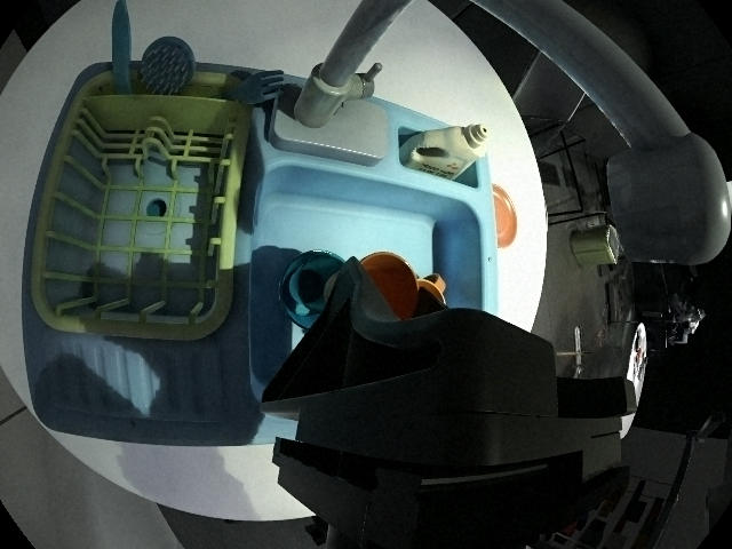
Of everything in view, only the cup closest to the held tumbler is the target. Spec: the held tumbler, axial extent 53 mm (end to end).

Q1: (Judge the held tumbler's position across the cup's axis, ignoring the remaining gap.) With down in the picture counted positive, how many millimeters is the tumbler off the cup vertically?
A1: 7.2 mm
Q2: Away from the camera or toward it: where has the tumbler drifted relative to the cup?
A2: Away from it
